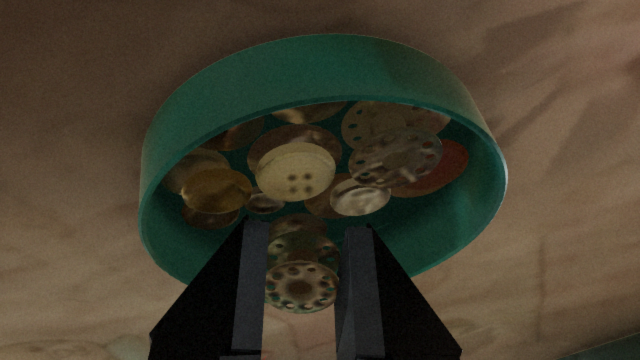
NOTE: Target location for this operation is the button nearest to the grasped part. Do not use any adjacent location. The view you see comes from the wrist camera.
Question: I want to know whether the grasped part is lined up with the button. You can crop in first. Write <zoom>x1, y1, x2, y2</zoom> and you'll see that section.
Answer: <zoom>230, 210, 360, 340</zoom>
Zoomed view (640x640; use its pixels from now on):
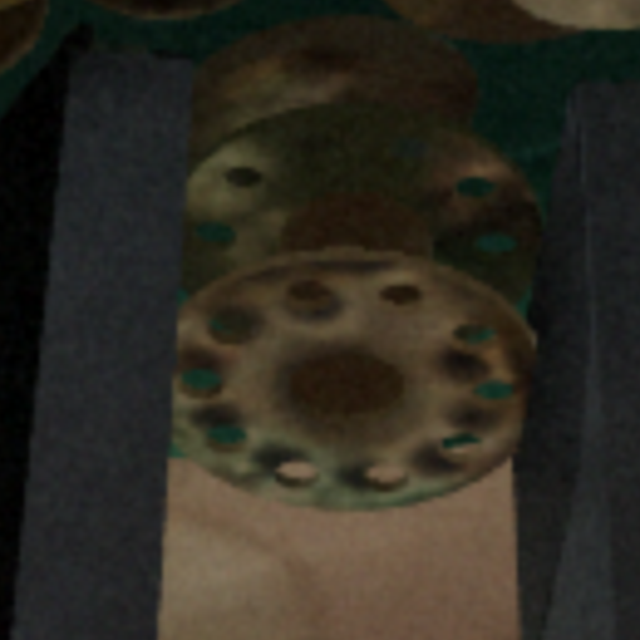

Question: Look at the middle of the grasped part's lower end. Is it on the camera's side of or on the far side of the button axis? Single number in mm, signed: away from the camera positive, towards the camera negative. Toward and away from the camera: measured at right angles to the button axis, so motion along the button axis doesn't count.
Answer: -1.8

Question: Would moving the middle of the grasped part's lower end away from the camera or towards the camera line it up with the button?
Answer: away

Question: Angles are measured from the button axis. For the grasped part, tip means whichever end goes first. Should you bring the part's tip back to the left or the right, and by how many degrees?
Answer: The left, 6°

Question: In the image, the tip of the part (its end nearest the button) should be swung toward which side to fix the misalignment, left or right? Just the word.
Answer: left

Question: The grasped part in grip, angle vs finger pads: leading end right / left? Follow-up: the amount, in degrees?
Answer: 0°

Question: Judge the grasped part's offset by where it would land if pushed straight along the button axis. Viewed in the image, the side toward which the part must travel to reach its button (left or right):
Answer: Left

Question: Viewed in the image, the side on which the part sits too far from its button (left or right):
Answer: Right

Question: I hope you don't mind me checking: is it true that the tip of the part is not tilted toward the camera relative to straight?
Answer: Yes

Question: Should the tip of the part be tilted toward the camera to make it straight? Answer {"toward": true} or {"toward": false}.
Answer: {"toward": true}
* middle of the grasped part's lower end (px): (355, 232)
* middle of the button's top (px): (328, 129)
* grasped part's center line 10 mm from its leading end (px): (355, 371)
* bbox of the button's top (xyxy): [171, 42, 479, 211]
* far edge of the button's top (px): (340, 208)
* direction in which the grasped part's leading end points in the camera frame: [-0.02, -0.64, 0.77]
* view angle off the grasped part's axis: 47°
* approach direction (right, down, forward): [-0.15, -0.79, 0.59]
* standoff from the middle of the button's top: 7.9 mm
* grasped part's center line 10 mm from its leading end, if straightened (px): (380, 394)
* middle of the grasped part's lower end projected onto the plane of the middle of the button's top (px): (337, 111)
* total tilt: 15°
